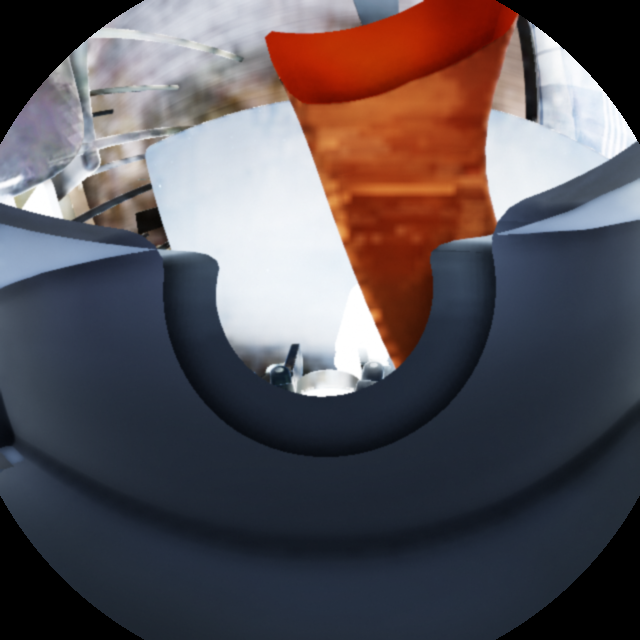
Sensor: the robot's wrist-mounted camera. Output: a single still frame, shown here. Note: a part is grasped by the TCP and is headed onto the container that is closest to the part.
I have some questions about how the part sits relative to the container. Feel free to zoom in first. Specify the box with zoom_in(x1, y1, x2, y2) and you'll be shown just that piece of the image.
zoom_in(270, 310, 430, 470)
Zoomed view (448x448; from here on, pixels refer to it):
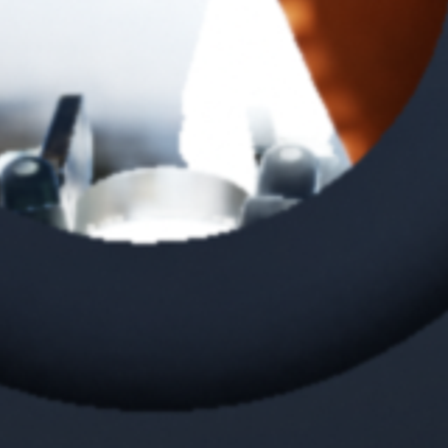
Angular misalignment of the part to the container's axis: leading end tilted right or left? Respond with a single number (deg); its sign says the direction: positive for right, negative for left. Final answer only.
-14
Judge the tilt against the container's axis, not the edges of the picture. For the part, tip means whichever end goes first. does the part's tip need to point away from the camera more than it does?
yes
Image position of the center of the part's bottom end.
[164, 216]
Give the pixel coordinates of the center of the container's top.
[251, 153]
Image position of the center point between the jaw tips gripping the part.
[163, 121]
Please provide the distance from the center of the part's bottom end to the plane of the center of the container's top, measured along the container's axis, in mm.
25.7 mm
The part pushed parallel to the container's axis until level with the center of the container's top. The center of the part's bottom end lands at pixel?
[187, 137]
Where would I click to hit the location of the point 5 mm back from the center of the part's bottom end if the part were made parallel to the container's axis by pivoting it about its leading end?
[159, 233]
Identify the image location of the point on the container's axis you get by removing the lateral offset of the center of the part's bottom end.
[235, 233]
